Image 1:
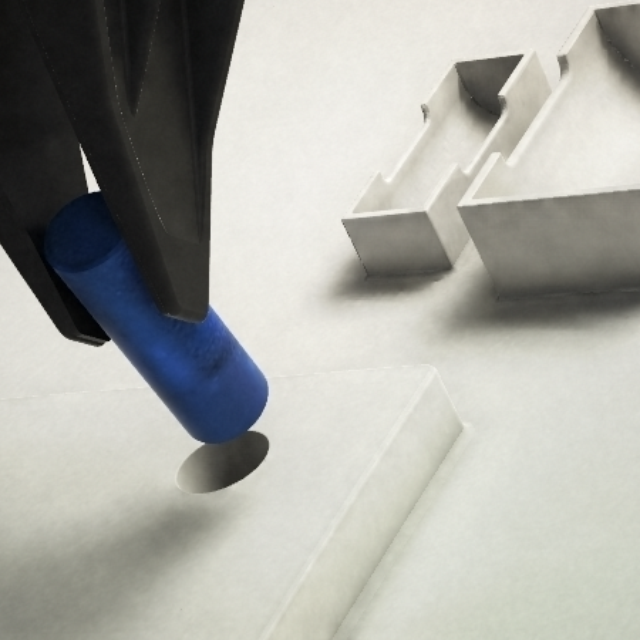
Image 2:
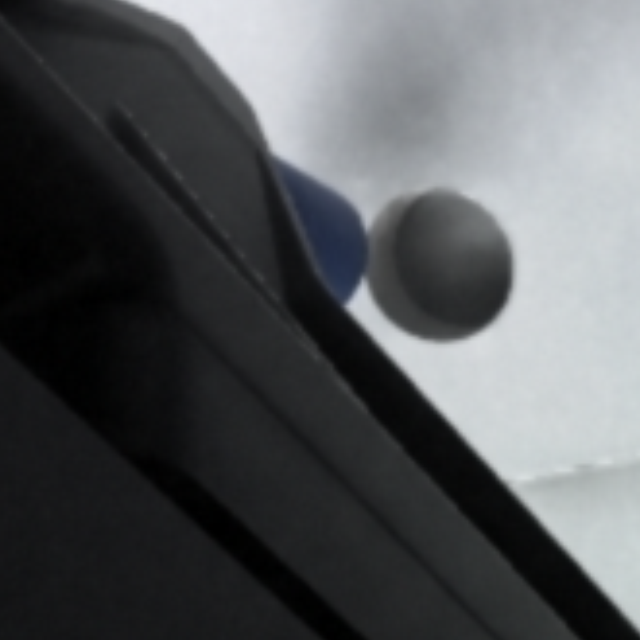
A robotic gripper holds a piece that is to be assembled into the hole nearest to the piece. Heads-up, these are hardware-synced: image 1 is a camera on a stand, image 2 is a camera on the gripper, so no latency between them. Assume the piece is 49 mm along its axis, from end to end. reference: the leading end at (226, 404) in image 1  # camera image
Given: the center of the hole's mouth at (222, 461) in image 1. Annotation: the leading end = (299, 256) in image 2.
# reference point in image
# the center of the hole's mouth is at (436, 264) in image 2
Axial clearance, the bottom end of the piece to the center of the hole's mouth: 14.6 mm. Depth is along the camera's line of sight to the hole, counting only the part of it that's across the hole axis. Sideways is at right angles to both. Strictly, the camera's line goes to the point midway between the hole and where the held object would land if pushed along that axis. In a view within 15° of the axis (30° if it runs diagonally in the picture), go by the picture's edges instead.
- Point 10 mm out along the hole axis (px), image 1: (199, 413)
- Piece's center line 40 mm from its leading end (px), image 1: (112, 262)
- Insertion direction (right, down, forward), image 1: [0.38, 0.81, 0.45]
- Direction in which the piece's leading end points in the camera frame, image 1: [0.44, 0.57, 0.70]
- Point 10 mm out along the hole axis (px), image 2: (415, 274)
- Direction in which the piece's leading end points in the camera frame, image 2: [0.52, 0.32, 0.79]
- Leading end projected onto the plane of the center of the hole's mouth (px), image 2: (338, 243)
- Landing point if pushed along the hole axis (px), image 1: (260, 476)
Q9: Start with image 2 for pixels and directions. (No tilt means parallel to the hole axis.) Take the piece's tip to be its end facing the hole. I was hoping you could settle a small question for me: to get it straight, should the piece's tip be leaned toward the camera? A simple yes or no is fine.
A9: No
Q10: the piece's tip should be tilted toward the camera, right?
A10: no
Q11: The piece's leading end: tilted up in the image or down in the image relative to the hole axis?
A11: Down
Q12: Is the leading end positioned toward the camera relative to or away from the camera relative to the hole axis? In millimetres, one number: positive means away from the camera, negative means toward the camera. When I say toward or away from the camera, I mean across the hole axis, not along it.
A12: 9.5
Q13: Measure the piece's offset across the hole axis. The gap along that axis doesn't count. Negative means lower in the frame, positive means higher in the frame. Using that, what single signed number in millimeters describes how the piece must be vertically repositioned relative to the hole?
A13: -6.1 mm
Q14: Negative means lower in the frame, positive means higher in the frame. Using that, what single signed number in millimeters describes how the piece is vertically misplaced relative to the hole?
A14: +6.1 mm
